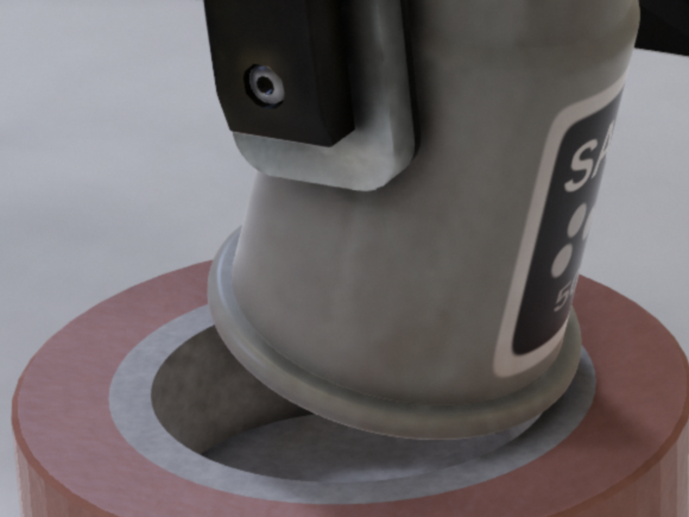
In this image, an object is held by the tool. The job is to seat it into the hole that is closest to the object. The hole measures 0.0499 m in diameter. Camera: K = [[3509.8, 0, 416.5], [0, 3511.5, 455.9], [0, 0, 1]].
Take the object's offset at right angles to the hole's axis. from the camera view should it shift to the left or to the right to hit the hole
to the left
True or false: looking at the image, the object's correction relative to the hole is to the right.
False
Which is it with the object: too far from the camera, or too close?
Too far from the camera, 1 mm.
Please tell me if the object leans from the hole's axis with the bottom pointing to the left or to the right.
Left
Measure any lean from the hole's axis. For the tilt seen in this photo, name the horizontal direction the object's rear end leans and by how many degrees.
Right, 13°
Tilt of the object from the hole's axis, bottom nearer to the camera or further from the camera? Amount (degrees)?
10 degrees further
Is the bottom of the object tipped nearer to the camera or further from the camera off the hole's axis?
Further
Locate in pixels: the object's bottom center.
[391, 328]
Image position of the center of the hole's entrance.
[352, 383]
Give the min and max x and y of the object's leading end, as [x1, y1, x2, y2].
[205, 217, 574, 447]
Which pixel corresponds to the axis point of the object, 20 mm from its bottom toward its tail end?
[423, 195]
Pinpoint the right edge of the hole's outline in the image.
[553, 375]
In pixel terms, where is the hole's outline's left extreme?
[150, 391]
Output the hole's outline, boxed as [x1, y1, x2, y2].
[151, 294, 552, 481]
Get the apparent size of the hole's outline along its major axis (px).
402
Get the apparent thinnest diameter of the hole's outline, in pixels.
186
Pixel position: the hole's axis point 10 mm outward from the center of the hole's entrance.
[349, 311]
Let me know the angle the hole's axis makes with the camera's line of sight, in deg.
62
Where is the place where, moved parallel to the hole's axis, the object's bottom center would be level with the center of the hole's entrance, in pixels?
[393, 378]
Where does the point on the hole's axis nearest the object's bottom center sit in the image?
[350, 333]
